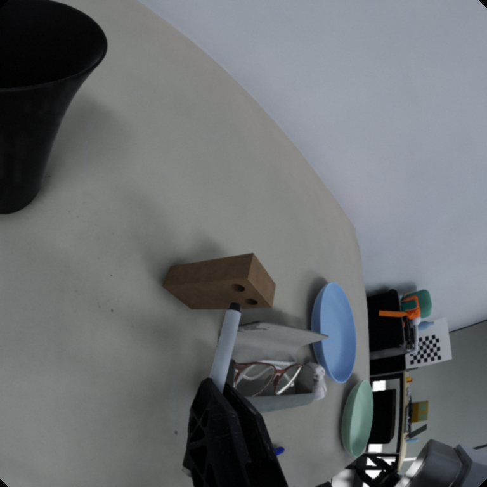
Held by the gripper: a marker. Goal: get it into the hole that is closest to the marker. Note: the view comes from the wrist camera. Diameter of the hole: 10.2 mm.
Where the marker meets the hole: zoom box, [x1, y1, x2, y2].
[170, 250, 280, 360]
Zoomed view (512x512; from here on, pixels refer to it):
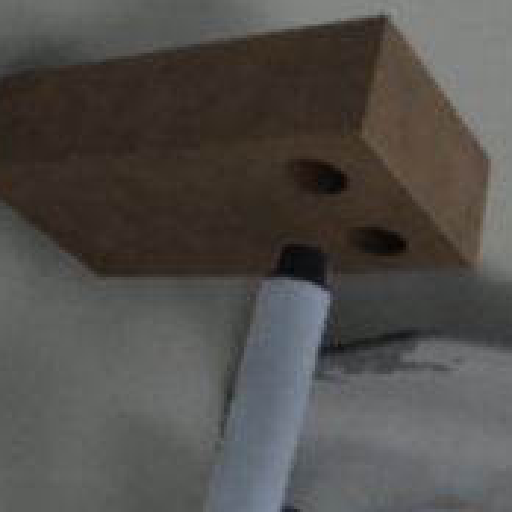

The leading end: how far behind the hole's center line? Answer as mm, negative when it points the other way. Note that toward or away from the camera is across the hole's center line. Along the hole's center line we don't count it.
-2.0

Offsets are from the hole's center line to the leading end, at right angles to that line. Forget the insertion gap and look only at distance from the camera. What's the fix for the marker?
Move it away from the camera.

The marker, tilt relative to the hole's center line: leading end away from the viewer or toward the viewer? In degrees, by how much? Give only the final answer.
1.2° toward

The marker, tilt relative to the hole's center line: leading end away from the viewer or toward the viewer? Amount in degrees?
1.2° toward
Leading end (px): (305, 253)
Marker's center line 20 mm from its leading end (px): (272, 388)
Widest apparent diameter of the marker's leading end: 53 px
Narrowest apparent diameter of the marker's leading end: 20 px
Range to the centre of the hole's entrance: 15.8 cm
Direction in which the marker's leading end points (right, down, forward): [0.20, -0.77, 0.61]
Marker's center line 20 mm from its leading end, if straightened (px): (272, 387)
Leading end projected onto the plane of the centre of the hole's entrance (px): (324, 172)
